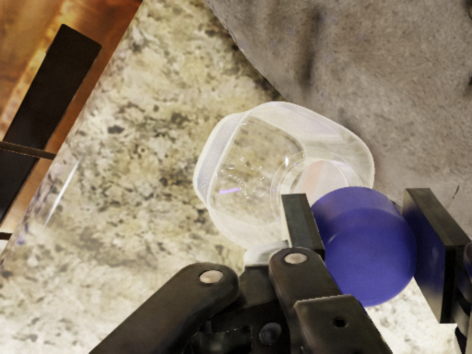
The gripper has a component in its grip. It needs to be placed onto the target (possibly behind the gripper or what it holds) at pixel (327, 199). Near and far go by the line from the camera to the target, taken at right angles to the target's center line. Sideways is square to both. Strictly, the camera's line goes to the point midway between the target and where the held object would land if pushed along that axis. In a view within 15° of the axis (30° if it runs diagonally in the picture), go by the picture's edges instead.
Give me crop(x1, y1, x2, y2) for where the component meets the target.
crop(210, 100, 450, 340)
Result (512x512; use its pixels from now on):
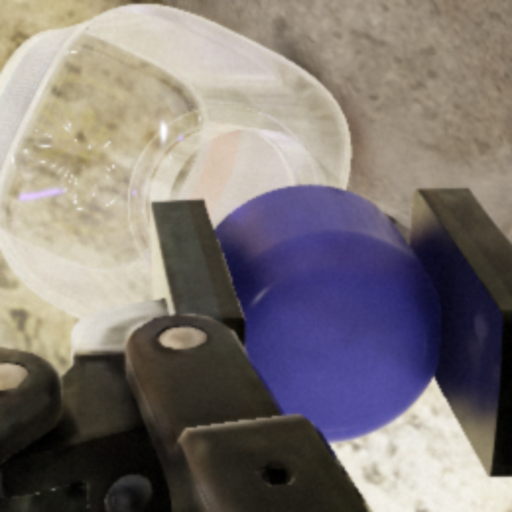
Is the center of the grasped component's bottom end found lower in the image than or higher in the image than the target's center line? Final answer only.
Lower
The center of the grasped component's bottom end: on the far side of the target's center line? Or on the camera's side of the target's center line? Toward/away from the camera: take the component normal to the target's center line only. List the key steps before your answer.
Leading end at (300, 285), target at (250, 213)
Gap along the axis ≈ 9.9 mm
Pushed straight on, it lands at (279, 274)
Its miss has a component of 51.7 px away from the camera
Scale that way ≈ 6.41 px/mm
Offset = 51.7 / 6.41 = 8.1 mm
Answer: Far side
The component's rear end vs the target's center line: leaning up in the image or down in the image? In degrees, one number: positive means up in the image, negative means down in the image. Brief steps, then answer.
Leading end at (300, 285)
20 mm back along its center line: (333, 354)
If it were straight, that would be at (352, 313)
The difference has a component of 45.7 px down in the image
At about 7.9 px/mm, that's 45.7 / 7.9 = 5.8 mm
Its rear end leans asin(5.8 / 20) = 17° that way, so its leading end points up in the image
Answer: -17
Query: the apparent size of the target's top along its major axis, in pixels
171 px
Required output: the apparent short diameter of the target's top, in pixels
164 px
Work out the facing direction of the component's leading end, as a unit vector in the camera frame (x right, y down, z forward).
[-0.01, -0.34, 0.94]
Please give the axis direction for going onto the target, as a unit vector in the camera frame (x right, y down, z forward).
[-0.12, -0.07, 0.99]
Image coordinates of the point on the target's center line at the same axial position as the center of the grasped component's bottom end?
(270, 221)
